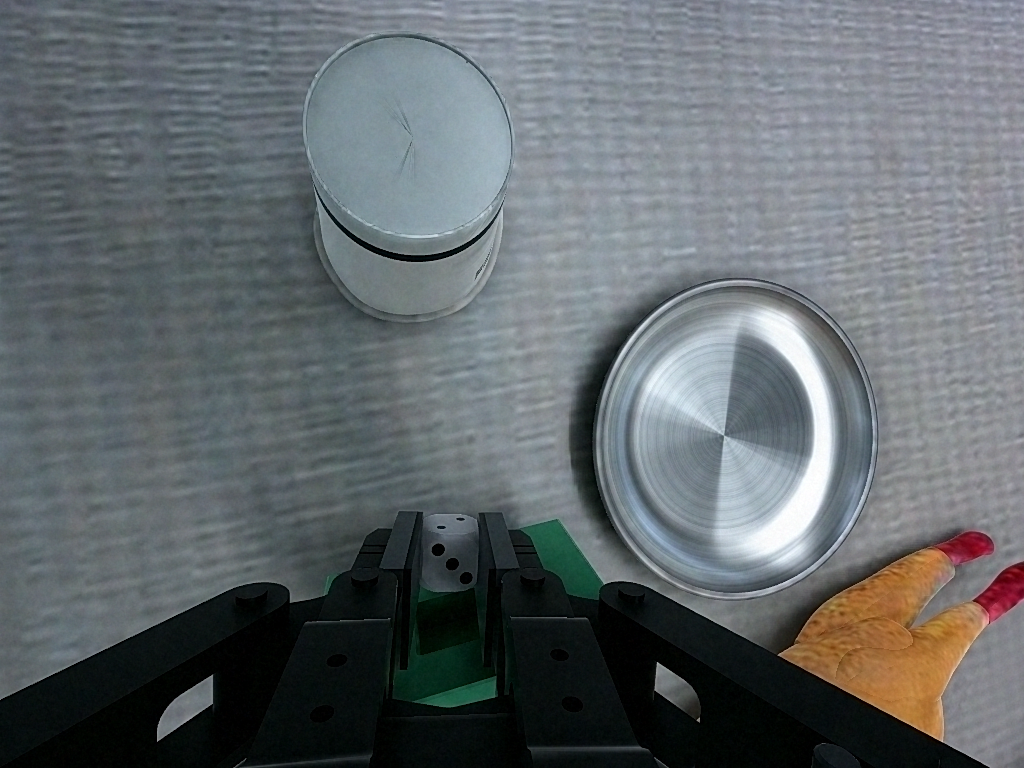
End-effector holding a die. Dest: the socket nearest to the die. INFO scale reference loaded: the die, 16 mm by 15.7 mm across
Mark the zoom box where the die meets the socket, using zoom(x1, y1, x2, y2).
zoom(320, 480, 550, 710)
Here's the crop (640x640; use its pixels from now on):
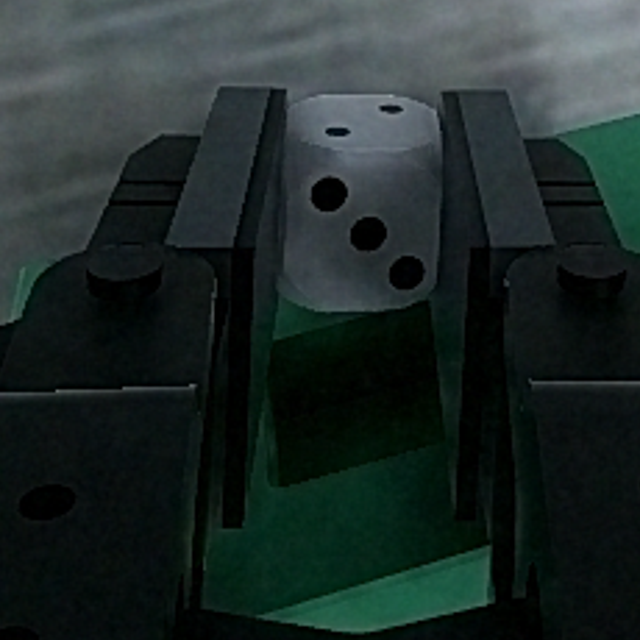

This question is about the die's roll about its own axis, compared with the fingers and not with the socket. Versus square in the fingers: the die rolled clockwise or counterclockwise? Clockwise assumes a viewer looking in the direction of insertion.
counterclockwise

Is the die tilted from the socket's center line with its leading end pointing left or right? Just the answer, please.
left

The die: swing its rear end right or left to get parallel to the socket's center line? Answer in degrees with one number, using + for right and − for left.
-14

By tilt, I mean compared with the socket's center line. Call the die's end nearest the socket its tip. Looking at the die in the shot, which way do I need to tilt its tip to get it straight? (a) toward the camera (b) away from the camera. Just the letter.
b

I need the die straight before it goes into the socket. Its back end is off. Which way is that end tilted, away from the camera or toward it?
Away from the camera.

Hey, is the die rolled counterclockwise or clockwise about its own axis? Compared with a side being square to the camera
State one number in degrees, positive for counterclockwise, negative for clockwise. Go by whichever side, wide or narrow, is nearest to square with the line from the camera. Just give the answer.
+8

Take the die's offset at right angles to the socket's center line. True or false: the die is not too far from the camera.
False

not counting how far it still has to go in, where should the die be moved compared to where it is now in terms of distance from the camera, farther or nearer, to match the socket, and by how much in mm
nearer, 4.0 mm
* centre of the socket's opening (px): [372, 382]
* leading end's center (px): [352, 275]
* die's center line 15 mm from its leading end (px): [364, 129]
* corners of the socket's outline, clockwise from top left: [258, 344], [459, 290], [500, 425], [267, 492]
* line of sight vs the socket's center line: 53°
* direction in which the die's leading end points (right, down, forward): [-0.09, 0.99, 0.09]
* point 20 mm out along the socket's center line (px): [338, 203]
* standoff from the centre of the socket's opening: 9.5 mm
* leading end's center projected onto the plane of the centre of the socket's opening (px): [368, 356]
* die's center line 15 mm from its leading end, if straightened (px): [327, 141]
